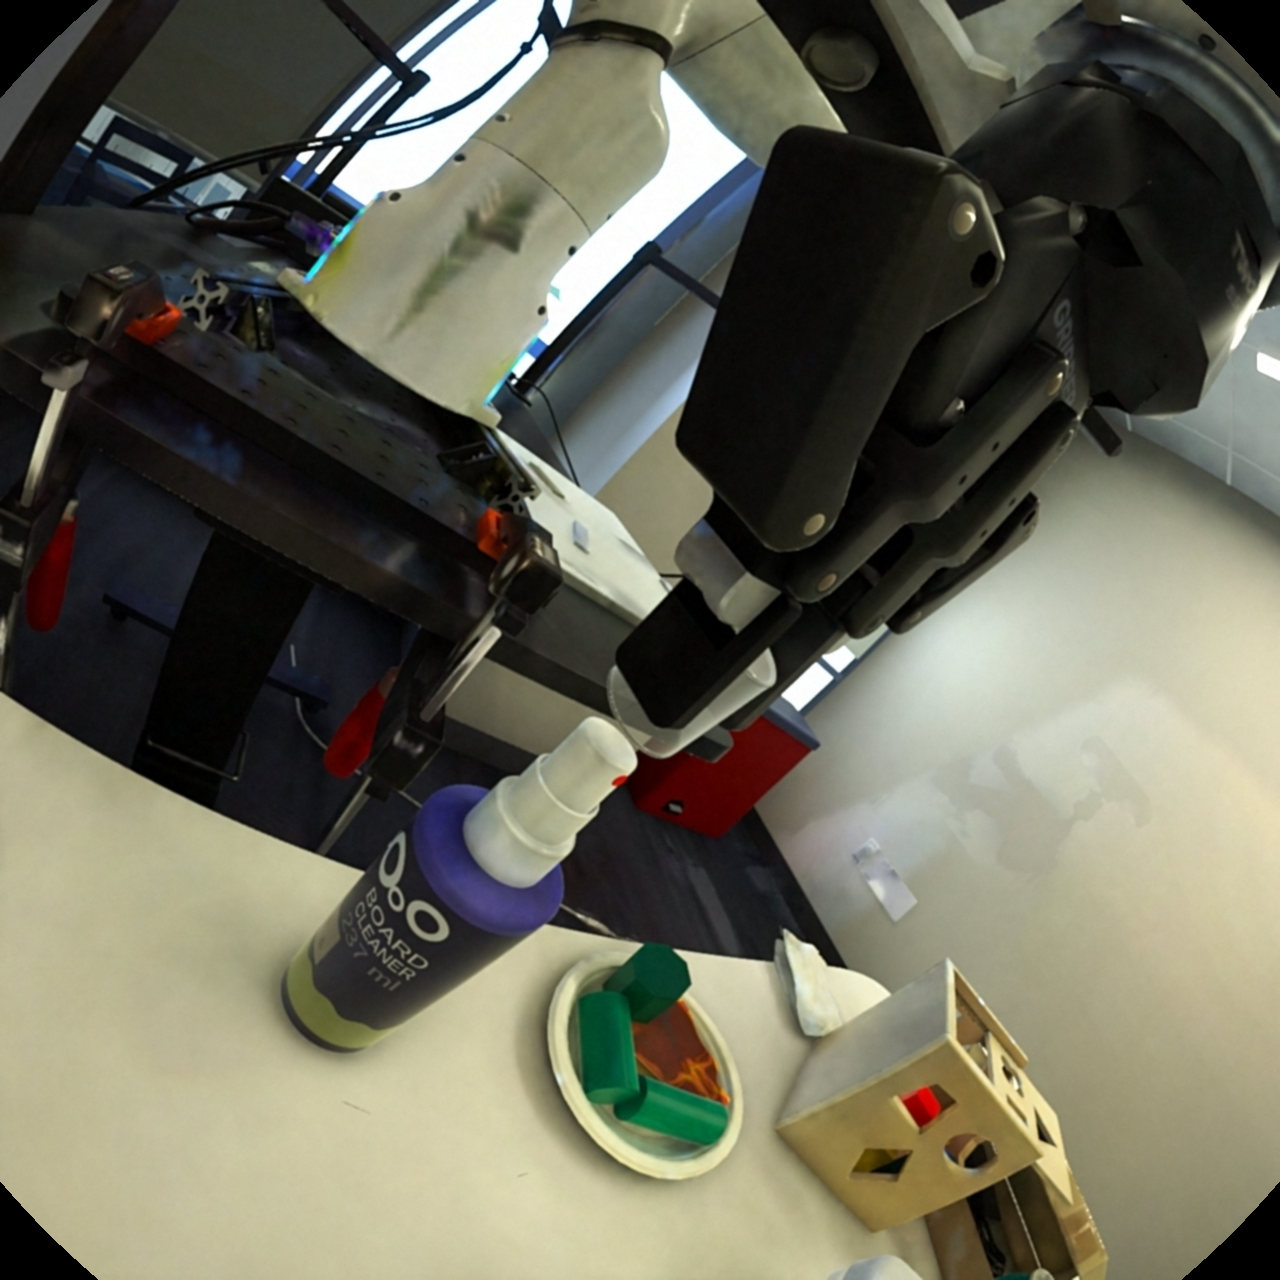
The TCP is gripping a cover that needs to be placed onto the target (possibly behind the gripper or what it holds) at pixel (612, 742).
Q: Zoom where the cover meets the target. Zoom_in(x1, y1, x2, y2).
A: zoom_in(550, 620, 750, 820)
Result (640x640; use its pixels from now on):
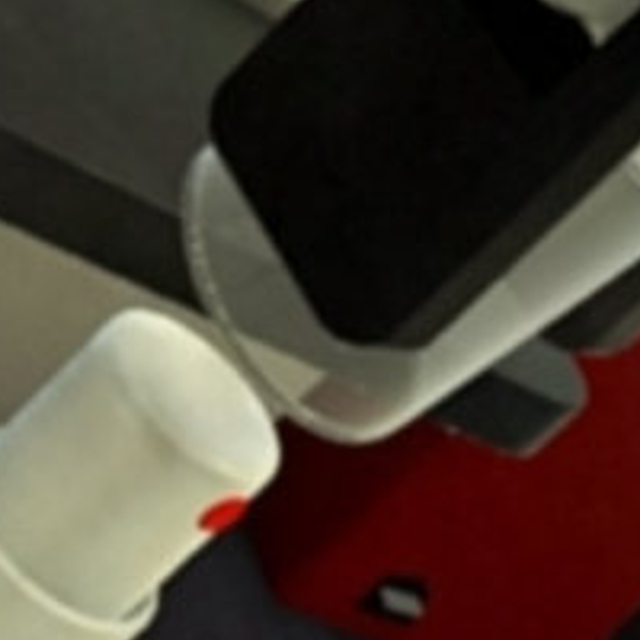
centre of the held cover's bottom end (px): (304, 284)
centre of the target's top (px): (200, 390)
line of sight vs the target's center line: 66°
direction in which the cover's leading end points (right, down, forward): [-0.73, 0.48, 0.49]
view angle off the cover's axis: 57°
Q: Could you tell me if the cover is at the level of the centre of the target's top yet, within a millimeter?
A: no
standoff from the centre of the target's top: 0.0131 m
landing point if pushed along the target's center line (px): (190, 394)
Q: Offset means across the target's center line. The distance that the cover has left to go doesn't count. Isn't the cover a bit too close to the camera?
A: Yes
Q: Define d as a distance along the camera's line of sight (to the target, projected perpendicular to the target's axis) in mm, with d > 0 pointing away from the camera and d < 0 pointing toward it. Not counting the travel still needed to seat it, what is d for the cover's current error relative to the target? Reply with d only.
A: -1.8
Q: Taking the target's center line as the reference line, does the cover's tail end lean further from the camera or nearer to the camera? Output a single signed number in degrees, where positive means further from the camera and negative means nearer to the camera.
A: -14
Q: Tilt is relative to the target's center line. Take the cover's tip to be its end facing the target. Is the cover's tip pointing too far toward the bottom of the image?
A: No
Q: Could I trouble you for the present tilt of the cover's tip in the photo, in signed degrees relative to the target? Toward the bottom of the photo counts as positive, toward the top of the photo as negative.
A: -12°
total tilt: 19°
